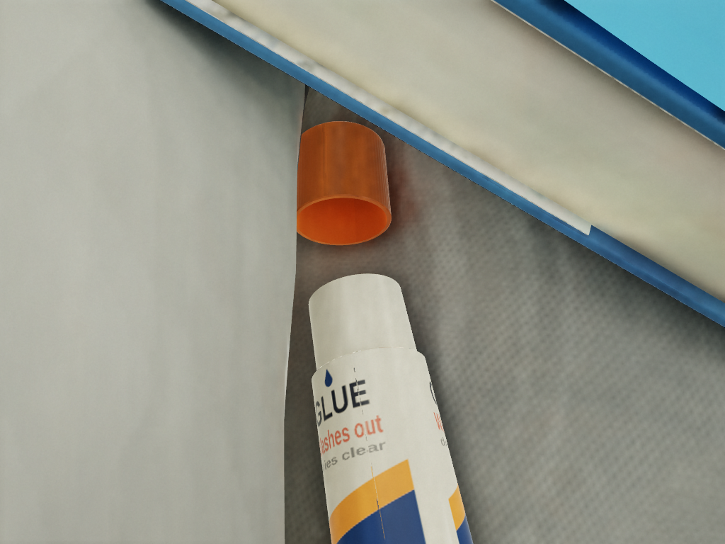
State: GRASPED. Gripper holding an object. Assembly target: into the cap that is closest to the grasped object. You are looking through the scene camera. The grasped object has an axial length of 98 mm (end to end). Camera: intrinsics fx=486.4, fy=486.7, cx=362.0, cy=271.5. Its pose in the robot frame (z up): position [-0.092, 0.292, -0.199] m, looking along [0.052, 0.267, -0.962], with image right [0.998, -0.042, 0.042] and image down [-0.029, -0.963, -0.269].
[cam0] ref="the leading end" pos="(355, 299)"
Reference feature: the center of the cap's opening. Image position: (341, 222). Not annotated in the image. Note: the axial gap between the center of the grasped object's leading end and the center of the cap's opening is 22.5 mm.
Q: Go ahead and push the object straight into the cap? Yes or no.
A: No. Tilt the object's back end 7.1° left and 8.2° away from the camera, pivoting on its leading end. Shift the object 2.7 mm left. Then slide it straight in.
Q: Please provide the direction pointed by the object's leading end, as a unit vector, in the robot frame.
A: [-0.12, 0.95, -0.29]
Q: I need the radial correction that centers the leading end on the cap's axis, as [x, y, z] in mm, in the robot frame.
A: [-2.7, -0.1, -0.6]
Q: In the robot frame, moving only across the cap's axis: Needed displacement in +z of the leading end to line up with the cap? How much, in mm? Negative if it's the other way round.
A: -0.6
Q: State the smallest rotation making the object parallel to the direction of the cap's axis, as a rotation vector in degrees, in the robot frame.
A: [8, -1, -7]
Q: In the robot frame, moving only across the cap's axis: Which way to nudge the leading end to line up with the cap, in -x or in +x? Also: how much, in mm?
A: -x, 2.7 mm
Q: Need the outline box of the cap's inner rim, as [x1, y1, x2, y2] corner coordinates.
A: [296, 197, 387, 243]
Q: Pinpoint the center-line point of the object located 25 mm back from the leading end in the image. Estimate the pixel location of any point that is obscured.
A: (373, 396)
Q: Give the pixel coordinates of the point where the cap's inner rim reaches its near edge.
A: (340, 197)
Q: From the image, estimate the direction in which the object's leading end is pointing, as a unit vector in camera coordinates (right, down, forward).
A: [-0.17, -0.83, 0.53]
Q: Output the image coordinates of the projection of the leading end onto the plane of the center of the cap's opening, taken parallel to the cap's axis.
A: (351, 221)
